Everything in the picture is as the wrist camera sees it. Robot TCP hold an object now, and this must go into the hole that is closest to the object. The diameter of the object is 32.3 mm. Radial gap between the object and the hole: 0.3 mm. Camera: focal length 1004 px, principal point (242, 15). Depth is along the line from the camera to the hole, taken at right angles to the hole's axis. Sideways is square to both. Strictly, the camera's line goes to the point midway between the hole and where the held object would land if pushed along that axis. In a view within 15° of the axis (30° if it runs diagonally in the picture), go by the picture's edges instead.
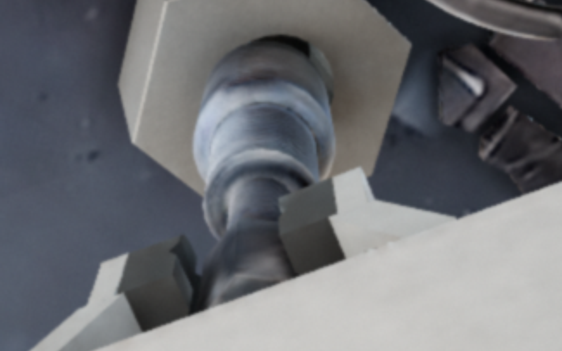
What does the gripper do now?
Swing the object's tail end 9° to the right and 11° further from the camera, pivoting on its leading end. Shift the object 0.0029 m to the right and 0.0017 m further from the camera. Then slide it straight in.
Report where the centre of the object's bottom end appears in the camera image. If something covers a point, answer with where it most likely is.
(265, 99)
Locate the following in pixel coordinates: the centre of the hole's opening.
(274, 93)
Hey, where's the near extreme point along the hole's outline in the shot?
(245, 43)
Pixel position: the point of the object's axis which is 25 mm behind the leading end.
(264, 133)
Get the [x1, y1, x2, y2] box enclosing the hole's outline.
[213, 34, 334, 150]
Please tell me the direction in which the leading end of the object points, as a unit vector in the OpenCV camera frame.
[0.03, -0.24, 0.97]
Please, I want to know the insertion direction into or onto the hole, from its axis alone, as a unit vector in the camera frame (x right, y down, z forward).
[-0.20, -0.31, 0.93]
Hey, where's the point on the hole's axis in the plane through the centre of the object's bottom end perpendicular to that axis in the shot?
(277, 99)
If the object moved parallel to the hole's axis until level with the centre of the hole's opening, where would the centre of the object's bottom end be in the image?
(261, 93)
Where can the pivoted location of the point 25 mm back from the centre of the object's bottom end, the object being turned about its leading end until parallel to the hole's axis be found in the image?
(288, 140)
